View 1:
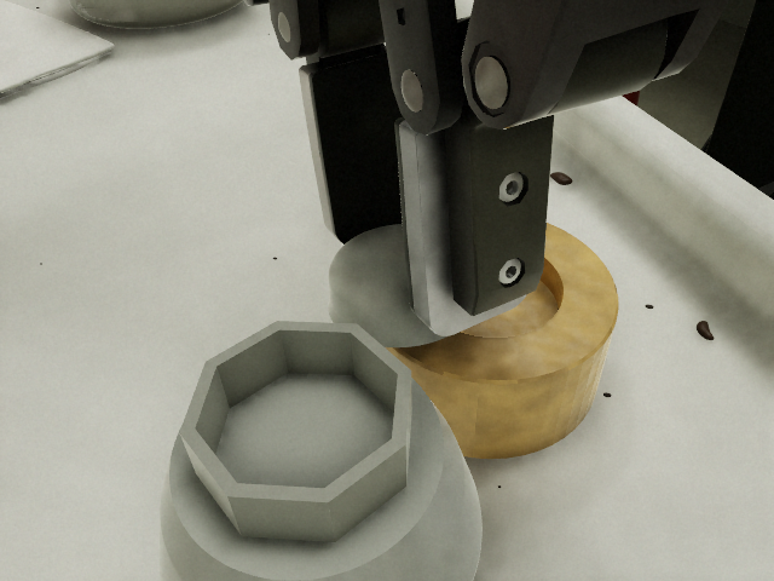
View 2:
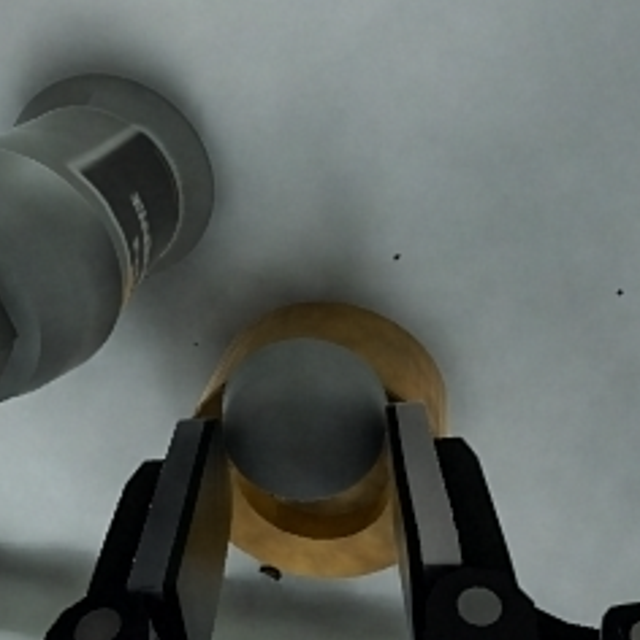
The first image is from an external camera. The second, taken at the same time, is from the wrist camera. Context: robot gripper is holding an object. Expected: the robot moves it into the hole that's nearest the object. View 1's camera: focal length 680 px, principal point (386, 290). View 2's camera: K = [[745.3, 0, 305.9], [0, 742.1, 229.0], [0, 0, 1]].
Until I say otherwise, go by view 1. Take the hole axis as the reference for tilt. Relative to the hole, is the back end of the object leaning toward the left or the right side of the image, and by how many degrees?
Toward the left side, 3.5 degrees
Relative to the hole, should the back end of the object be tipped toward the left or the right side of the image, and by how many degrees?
Toward the right side, 3.5 degrees
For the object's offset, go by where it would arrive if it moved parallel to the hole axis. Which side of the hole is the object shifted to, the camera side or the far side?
The camera side, 10.2 mm.
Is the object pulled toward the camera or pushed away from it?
pulled
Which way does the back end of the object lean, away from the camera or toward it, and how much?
Away from the camera, 7.1 degrees.
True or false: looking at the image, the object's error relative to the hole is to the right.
False
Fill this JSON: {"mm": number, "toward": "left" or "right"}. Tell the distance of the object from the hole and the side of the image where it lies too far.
{"mm": 17.4, "toward": "left"}
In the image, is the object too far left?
Yes
